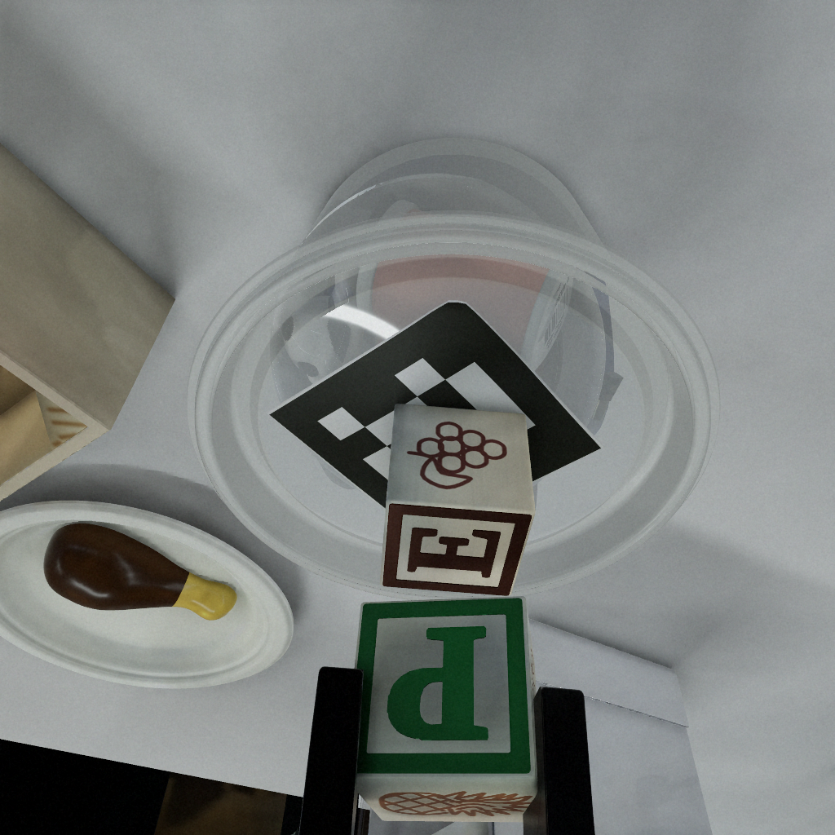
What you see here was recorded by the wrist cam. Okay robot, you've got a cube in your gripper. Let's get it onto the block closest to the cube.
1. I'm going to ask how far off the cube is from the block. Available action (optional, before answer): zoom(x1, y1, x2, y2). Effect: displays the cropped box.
zoom(290, 425, 700, 835)
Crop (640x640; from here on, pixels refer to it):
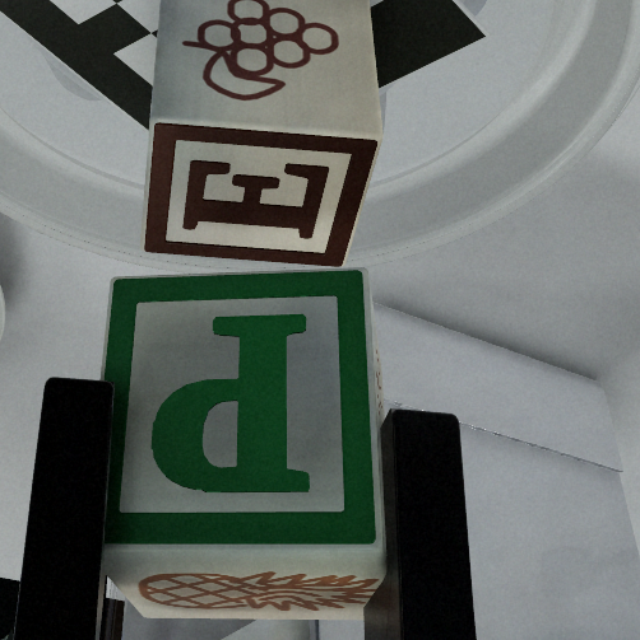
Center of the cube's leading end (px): x=253, y=324
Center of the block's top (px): x=254, y=200
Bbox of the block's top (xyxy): [138, 119, 386, 271]
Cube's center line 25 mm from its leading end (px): x=250, y=543
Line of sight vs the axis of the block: 53.4°
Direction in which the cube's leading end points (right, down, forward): [0.05, -0.76, 0.64]
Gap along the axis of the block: 18 mm
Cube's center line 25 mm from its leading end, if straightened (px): x=252, y=533
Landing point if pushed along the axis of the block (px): x=254, y=202
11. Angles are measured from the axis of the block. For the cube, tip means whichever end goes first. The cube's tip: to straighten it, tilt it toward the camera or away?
Away, by 6.8°.
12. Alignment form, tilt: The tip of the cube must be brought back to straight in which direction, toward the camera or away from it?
The tip must be brought back 6.8° away from the camera.
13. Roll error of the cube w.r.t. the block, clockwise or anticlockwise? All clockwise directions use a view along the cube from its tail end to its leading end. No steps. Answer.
Anticlockwise
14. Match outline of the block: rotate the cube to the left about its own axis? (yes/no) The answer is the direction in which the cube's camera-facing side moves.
No
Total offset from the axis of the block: 0 mm
